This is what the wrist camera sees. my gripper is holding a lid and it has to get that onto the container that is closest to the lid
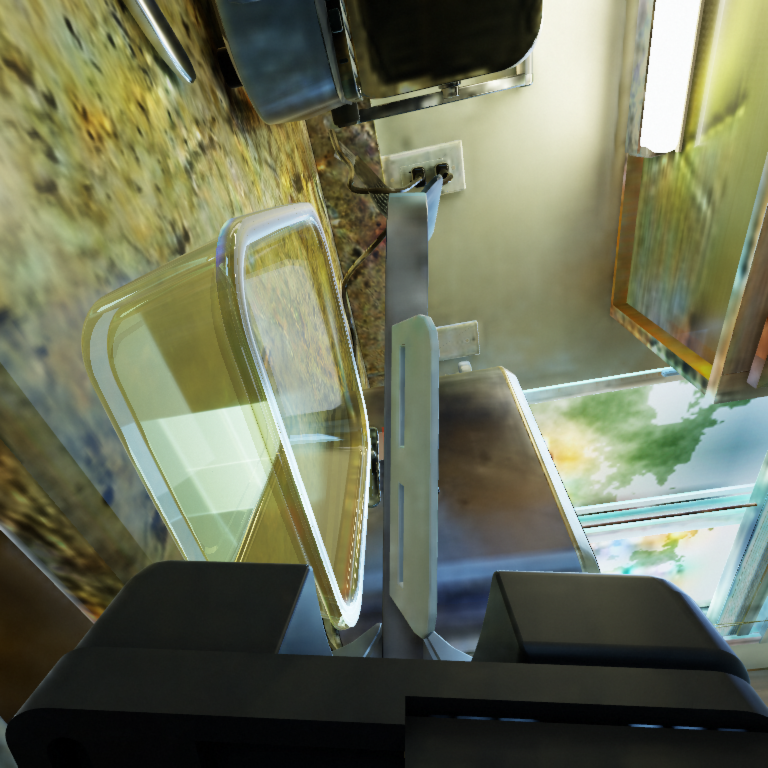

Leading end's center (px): (392, 429)
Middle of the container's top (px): (333, 385)
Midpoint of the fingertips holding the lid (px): (400, 635)
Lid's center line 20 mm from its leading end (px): (434, 429)
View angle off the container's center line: 78.3°
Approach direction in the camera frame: [-0.98, 0.16, 0.09]
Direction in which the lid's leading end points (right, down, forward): [-1.00, -0.01, 0.05]
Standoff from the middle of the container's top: 23.8 mm
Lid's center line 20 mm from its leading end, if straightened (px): (433, 422)
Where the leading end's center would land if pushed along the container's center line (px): (344, 436)
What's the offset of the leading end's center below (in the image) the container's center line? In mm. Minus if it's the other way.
25.3
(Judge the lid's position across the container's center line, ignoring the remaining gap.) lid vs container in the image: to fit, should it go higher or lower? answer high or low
high
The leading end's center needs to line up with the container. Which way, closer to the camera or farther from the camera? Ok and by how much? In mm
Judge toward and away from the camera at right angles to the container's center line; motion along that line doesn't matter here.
Unclear from this view: somewhere between 10.0 mm closer and 0.0 mm. A closer look or another angle would help.
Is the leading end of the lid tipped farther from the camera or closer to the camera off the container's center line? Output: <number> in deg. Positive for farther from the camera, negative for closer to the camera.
-2.6
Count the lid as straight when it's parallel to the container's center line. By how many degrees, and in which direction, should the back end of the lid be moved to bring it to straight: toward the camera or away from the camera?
2.6°, toward the camera
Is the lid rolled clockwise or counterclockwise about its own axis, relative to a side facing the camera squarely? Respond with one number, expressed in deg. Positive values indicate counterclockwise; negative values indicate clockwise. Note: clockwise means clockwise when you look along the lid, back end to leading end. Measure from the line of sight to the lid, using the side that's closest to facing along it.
5.7
